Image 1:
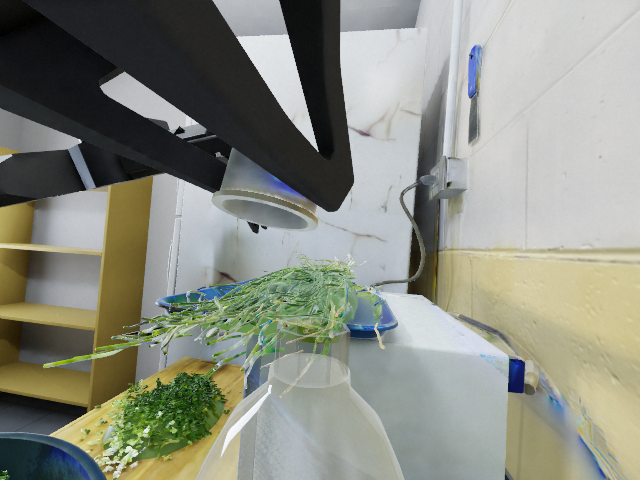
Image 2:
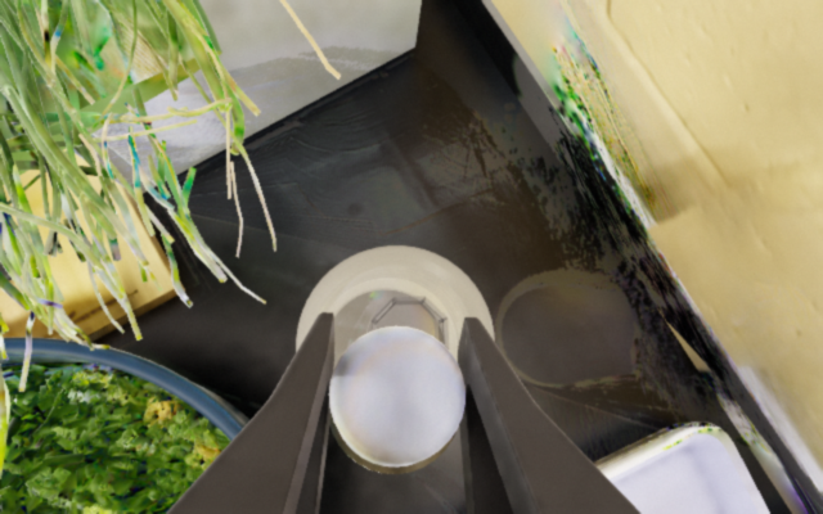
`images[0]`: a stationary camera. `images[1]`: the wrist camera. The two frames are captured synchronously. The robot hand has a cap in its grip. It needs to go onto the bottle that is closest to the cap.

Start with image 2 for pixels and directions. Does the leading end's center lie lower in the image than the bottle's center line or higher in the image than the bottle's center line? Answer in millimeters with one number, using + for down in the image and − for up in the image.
18.1
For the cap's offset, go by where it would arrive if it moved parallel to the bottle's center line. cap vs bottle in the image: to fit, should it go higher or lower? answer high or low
high
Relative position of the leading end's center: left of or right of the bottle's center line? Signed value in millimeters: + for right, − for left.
-6.5
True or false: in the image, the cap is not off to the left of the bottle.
False
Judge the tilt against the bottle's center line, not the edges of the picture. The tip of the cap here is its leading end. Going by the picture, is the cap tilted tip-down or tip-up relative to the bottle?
tip-down
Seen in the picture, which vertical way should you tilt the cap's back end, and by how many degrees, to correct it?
Down, 12°
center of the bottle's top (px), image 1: [312, 325]
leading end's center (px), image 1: [265, 216]
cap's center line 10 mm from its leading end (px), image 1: [273, 186]
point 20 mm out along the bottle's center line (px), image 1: [316, 266]
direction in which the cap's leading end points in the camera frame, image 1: [-0.20, 0.96, -0.19]
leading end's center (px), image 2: [394, 402]
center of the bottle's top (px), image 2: [410, 334]
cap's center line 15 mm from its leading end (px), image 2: [397, 393]
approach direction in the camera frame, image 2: [-0.07, 0.18, 0.98]
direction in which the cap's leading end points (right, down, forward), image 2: [-0.07, 0.37, 0.92]
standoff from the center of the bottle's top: 35.1 mm
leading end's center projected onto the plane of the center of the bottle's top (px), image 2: [389, 393]
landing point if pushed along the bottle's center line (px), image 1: [257, 330]
